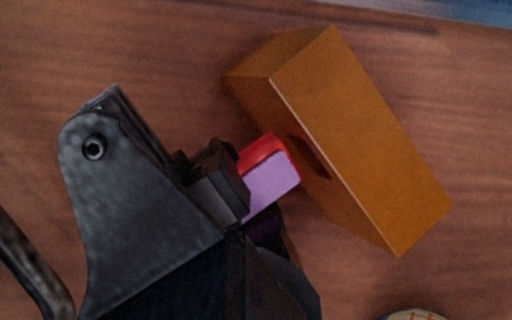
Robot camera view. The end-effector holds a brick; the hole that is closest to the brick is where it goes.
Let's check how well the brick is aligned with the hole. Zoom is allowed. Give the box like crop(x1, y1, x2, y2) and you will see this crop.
crop(230, 110, 350, 230)
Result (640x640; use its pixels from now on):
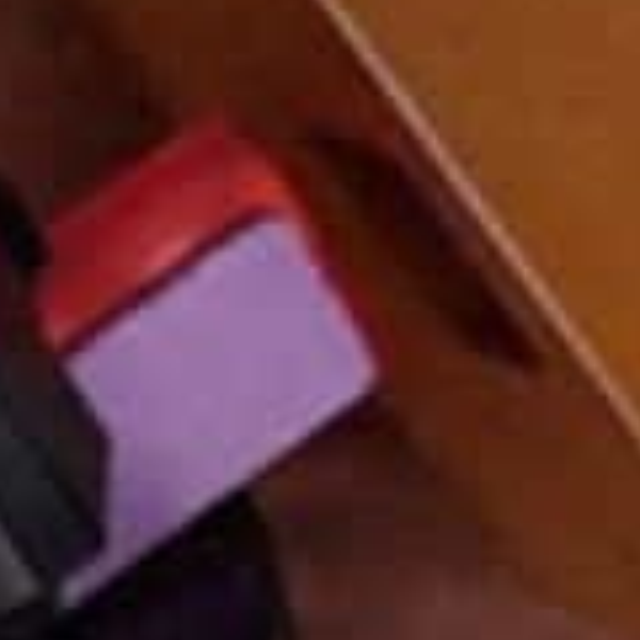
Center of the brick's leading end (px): [309, 244]
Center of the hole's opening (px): [425, 250]
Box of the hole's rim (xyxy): [297, 124, 559, 382]
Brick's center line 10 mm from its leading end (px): [168, 346]
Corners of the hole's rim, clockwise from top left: [297, 124], [386, 147], [559, 382], [461, 345]
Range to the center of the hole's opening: 18.0 cm
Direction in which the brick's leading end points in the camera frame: [0.81, -0.58, 0.08]
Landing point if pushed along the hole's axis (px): [356, 204]
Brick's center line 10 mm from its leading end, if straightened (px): [179, 358]
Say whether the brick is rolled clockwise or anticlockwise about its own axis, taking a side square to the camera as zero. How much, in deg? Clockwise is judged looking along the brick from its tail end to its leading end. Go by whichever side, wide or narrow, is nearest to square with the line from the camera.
33° clockwise
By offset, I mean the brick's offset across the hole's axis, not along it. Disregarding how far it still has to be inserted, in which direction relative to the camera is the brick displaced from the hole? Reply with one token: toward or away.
away
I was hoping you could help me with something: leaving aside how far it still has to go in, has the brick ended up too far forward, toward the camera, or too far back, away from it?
back
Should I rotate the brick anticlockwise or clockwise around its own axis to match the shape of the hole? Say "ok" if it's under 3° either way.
Anticlockwise
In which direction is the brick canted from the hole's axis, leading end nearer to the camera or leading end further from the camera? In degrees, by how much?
4° nearer
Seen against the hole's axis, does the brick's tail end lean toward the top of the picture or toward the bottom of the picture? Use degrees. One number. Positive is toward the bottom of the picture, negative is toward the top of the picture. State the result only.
-5
